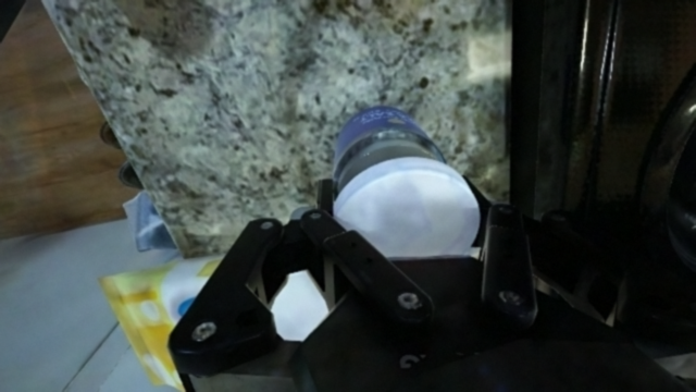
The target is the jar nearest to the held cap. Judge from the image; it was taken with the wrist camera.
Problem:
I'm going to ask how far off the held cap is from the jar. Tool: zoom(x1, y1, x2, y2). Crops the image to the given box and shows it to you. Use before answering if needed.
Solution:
zoom(280, 100, 490, 310)
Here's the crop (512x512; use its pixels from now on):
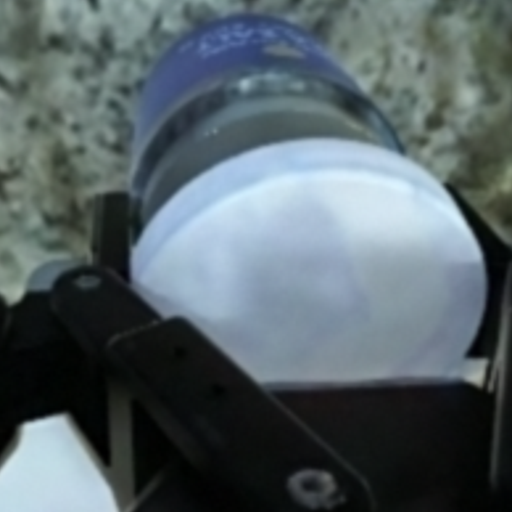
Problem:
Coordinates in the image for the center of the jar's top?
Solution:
(278, 244)
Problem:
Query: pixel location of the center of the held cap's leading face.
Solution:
(294, 291)
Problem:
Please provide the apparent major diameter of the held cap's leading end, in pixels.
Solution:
351
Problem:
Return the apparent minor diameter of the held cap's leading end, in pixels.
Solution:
263
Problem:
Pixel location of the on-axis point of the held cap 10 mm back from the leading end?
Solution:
(304, 326)
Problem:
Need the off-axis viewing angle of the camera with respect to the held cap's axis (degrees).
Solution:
41
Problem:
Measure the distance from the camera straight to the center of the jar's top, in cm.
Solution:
15.8 cm
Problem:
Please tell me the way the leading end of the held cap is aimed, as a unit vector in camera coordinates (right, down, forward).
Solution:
[-0.05, -0.56, 0.82]
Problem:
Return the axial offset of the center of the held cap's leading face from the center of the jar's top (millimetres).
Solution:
14.8
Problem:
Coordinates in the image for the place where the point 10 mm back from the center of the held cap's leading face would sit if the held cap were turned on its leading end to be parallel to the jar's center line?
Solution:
(303, 319)
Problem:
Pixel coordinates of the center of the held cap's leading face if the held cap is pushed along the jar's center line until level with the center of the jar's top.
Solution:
(282, 256)
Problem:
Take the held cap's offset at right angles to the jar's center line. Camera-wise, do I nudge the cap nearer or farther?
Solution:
nearer
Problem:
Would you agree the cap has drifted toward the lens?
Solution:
No
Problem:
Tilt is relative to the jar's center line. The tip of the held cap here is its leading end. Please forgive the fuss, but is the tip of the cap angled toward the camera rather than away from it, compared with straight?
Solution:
Yes
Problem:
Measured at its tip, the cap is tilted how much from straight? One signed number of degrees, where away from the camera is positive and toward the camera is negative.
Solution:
-9°
